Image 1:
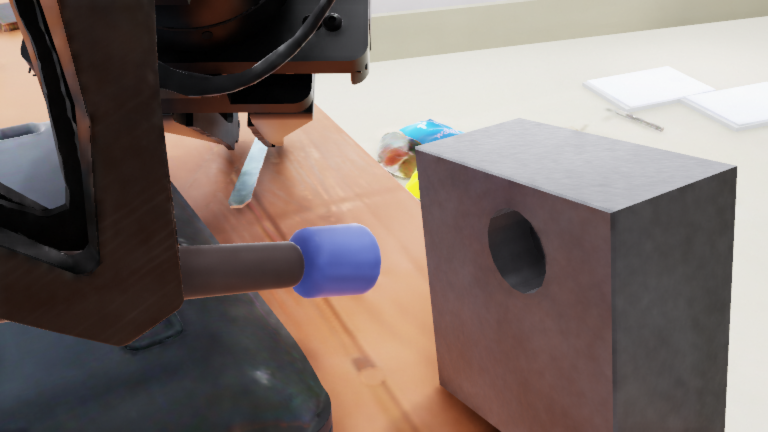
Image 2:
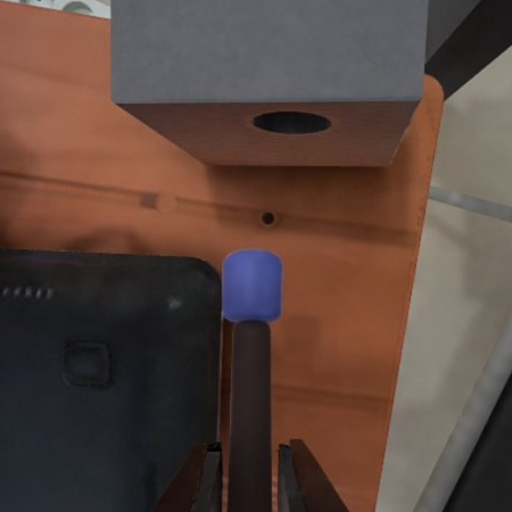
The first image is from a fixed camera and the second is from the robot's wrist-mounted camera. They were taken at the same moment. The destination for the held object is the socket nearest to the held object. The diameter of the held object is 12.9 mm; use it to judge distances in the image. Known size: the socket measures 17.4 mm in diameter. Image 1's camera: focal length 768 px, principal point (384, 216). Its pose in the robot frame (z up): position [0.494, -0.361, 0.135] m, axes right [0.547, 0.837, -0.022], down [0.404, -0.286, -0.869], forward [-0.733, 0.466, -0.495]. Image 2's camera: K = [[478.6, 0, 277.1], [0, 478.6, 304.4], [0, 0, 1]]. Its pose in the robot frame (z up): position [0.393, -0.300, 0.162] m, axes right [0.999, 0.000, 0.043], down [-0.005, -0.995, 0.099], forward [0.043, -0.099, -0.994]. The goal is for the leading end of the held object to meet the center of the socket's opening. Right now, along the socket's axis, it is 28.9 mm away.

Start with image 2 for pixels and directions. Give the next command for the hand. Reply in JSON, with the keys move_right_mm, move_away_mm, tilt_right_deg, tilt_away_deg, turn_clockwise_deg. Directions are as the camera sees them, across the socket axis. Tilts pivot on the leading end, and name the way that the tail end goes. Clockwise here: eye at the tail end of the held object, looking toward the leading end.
{"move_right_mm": 7.5, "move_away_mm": 4.5, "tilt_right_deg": -2, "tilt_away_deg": 16, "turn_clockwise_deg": 0}
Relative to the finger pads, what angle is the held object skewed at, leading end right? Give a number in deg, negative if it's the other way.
0.6
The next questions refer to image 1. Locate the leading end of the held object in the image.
(367, 258)
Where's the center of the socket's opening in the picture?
(515, 251)
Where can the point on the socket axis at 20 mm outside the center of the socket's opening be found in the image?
(430, 282)
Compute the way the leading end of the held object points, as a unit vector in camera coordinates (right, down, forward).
[0.82, -0.03, 0.57]
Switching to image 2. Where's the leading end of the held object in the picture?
(252, 254)
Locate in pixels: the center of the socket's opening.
(291, 123)
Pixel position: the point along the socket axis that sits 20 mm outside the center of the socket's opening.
(288, 215)
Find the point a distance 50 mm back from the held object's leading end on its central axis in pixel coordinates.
(249, 498)
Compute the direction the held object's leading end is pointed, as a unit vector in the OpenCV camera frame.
[0.00, -0.98, 0.18]
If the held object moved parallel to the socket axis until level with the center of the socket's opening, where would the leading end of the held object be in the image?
(257, 116)
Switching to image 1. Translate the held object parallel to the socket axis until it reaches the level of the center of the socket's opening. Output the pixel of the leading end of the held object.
(492, 215)
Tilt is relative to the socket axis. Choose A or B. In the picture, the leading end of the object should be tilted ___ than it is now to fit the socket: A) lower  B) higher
B
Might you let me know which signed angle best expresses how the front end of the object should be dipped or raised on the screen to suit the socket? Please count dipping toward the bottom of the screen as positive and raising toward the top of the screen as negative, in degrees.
-11.6°
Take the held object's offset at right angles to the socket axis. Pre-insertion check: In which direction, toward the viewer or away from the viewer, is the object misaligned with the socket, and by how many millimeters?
Away from the viewer, 3 mm
